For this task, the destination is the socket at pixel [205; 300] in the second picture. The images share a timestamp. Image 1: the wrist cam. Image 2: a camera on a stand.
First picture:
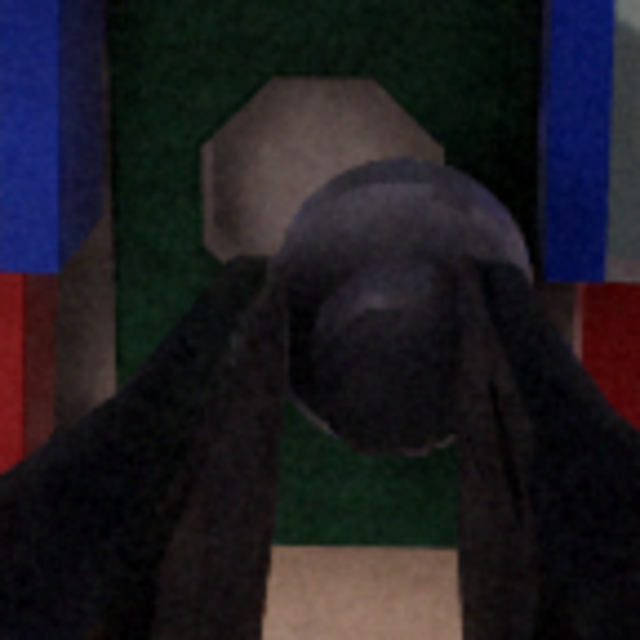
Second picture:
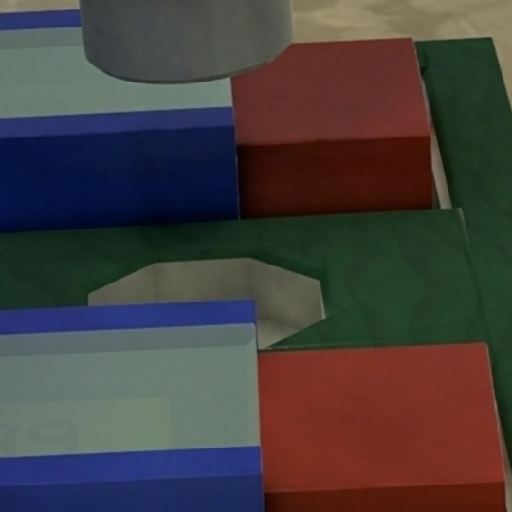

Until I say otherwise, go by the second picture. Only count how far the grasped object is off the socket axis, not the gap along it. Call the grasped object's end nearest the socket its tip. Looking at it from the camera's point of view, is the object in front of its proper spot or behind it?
behind
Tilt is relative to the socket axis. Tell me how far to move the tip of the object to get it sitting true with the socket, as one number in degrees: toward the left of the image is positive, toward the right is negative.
2.8°
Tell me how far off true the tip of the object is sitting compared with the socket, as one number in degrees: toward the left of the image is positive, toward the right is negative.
-2.8°
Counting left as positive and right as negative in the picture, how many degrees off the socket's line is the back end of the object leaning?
2.8°
